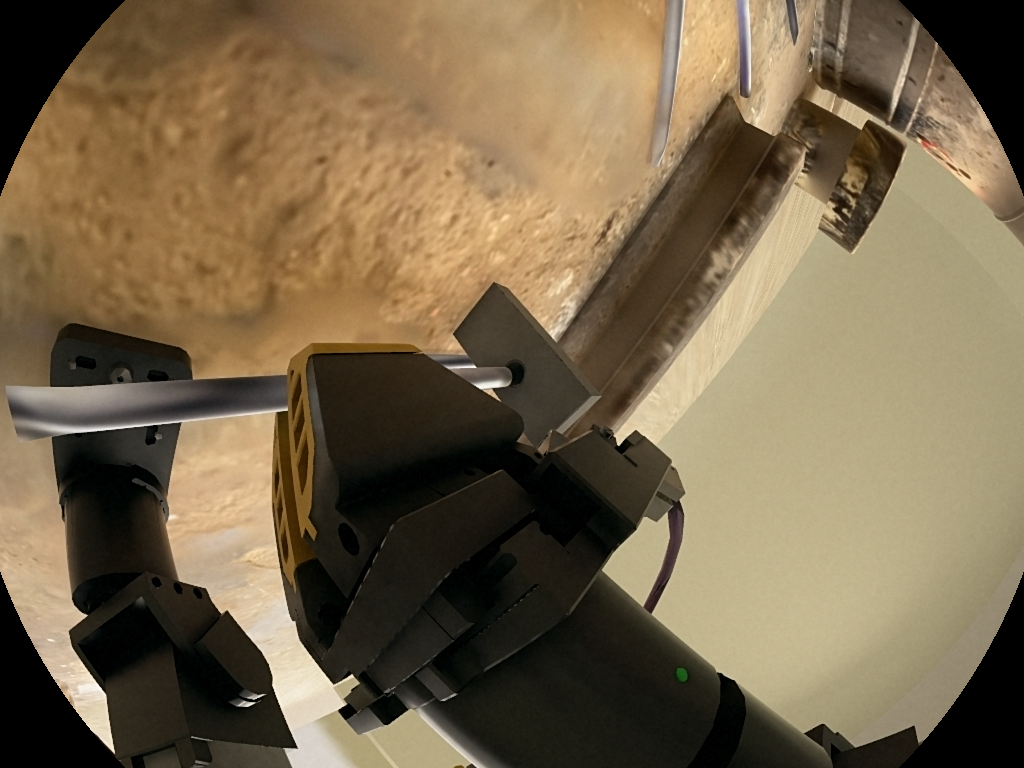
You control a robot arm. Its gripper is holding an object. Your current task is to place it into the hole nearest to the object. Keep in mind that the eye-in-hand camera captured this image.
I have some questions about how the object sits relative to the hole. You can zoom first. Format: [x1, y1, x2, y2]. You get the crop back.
[430, 320, 530, 420]
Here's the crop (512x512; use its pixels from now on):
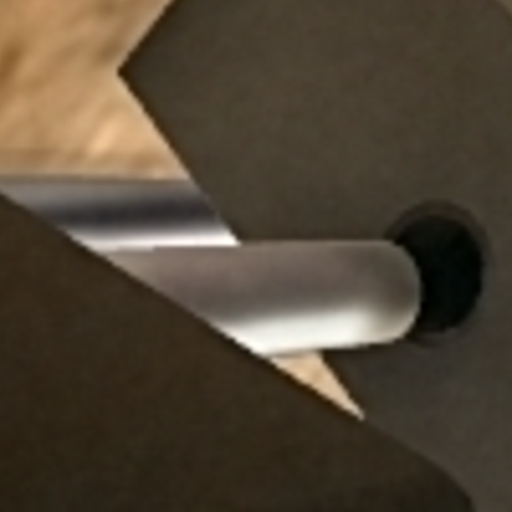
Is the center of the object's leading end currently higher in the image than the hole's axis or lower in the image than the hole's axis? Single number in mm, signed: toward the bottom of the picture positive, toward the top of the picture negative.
2.4
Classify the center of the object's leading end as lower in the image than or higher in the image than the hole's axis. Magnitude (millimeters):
lower, 2.4 mm
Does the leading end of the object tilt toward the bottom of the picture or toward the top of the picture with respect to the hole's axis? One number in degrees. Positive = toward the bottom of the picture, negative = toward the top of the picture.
-5
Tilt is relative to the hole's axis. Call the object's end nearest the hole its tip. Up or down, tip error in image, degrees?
Up 5°
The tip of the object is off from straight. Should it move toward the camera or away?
toward
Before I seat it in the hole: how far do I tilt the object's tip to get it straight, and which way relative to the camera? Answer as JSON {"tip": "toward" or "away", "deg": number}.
{"tip": "toward", "deg": 2}
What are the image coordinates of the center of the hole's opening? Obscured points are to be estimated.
(433, 274)
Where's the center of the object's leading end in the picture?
(377, 290)
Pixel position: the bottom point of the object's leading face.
(375, 342)
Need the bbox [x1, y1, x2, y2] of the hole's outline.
[384, 215, 483, 333]
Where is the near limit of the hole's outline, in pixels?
(484, 278)
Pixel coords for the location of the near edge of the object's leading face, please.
(421, 294)
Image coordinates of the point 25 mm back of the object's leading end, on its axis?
(241, 300)
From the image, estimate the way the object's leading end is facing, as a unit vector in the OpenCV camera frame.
[0.52, -0.05, 0.85]
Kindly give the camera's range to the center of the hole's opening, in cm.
22.1 cm
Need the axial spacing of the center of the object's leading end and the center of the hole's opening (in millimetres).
10.4 mm
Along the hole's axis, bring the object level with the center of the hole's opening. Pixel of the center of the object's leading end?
(429, 295)
